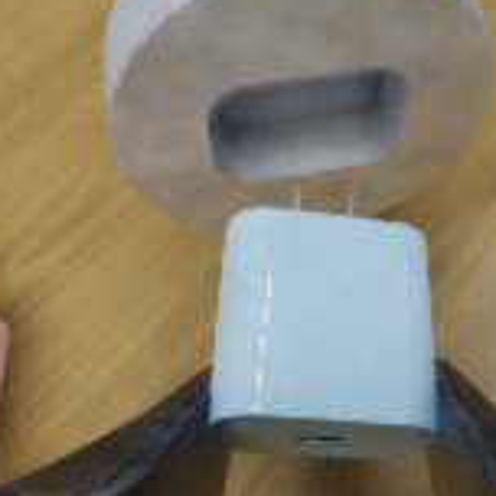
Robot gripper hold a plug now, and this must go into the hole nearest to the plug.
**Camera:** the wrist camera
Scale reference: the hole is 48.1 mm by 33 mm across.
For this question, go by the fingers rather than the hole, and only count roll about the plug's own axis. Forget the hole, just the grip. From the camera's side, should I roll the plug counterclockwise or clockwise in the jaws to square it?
counterclockwise
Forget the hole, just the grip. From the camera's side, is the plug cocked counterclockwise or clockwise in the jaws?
clockwise
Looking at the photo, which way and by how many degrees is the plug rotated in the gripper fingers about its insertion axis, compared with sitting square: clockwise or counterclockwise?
clockwise, 14°
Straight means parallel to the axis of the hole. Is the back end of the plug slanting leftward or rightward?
It slants leftward.
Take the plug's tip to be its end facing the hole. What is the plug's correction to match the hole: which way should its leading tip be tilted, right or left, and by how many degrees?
Left, 13 degrees
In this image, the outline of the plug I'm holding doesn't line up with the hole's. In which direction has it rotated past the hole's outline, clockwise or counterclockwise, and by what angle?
Clockwise, 10°.
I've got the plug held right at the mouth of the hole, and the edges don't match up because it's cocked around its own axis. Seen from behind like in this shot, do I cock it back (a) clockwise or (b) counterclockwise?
b
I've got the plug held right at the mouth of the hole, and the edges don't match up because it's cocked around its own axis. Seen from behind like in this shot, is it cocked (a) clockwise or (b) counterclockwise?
a
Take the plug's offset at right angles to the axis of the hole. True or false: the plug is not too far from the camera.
False
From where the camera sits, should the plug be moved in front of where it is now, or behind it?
in front
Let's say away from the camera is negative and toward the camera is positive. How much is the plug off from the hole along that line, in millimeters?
-2 mm
